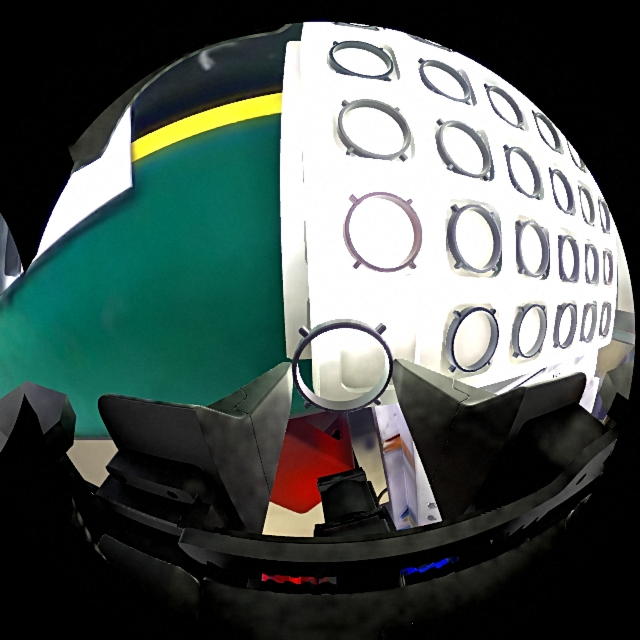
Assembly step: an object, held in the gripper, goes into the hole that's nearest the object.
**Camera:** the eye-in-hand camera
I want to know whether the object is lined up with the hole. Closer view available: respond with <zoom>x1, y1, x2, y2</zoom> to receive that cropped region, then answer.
<zoom>140, 180, 500, 540</zoom>
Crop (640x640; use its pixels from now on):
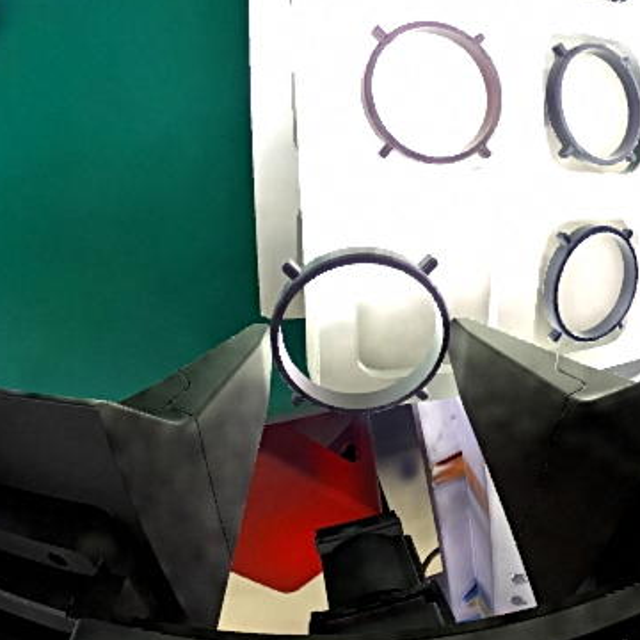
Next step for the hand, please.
Swing the object's rear end 6° right and 7° up in the image, pivoting on its leading end. Shift the object 27.9 mm right. Then push it straight in.
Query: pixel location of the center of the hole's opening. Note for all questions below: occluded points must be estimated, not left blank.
(430, 301)
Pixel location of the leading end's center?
(359, 329)
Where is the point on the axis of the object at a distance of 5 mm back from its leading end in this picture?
(361, 337)
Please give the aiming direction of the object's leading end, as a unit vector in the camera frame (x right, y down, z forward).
[0.00, -0.28, 0.96]
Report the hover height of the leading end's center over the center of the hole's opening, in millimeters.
22.0 mm
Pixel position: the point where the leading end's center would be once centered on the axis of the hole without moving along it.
(457, 323)
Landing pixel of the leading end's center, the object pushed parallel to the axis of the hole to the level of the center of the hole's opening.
(346, 305)
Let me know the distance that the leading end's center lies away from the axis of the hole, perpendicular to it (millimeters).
27.9 mm
